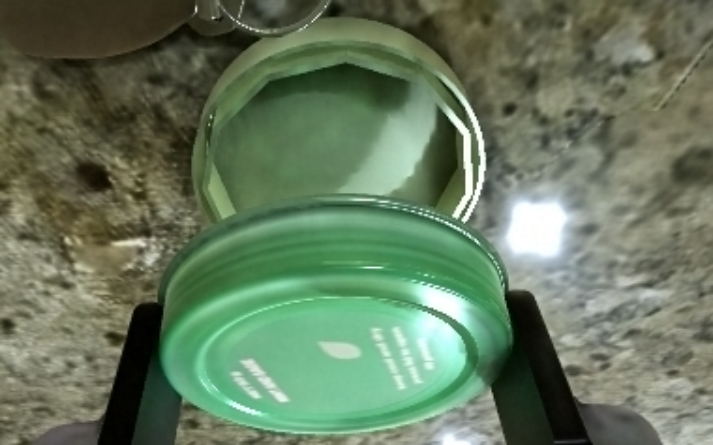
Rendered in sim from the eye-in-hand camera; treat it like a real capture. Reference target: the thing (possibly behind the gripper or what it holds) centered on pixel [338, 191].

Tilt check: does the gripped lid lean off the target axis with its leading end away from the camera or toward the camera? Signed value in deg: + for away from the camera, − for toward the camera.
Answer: -9
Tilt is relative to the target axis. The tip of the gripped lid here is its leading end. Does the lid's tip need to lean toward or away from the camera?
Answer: It needs to lean away from the camera.
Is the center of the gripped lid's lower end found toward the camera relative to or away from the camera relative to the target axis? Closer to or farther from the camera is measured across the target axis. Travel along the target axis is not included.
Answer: Away
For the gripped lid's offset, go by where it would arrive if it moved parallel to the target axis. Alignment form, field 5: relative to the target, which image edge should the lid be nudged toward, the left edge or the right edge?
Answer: Right edge
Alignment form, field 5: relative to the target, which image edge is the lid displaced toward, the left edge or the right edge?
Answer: Left edge
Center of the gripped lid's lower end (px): [333, 312]
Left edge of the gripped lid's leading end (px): [165, 322]
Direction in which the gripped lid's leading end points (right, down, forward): [-0.03, -0.83, 0.56]
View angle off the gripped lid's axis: 57°
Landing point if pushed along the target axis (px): [329, 229]
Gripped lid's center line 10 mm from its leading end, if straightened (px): [334, 349]
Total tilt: 9°
